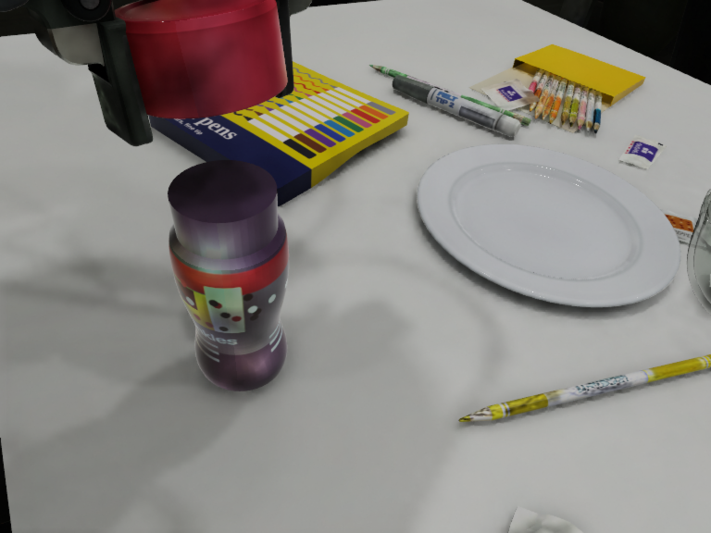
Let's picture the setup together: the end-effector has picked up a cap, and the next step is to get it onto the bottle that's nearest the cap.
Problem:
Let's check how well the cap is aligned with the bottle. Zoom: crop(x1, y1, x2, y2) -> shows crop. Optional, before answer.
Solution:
crop(50, 0, 420, 370)
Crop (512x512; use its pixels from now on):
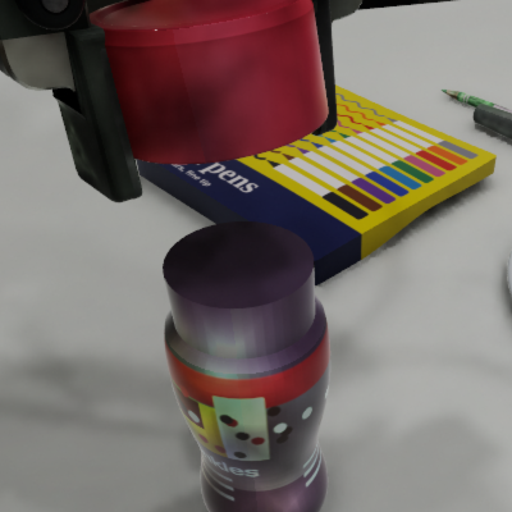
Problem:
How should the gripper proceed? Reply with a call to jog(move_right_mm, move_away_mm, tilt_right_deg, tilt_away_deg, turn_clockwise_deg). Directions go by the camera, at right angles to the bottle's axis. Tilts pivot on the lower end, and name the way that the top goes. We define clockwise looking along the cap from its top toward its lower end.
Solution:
jog(-0.2, -0.6, 7, -8, 0)
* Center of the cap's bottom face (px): (226, 124)
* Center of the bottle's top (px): (240, 261)
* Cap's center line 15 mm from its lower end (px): (211, 60)
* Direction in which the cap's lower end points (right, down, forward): [0.07, 0.79, 0.60]
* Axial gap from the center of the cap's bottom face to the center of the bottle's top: 0.0401 m
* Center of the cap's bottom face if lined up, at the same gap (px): (225, 125)
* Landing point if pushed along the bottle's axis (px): (240, 259)
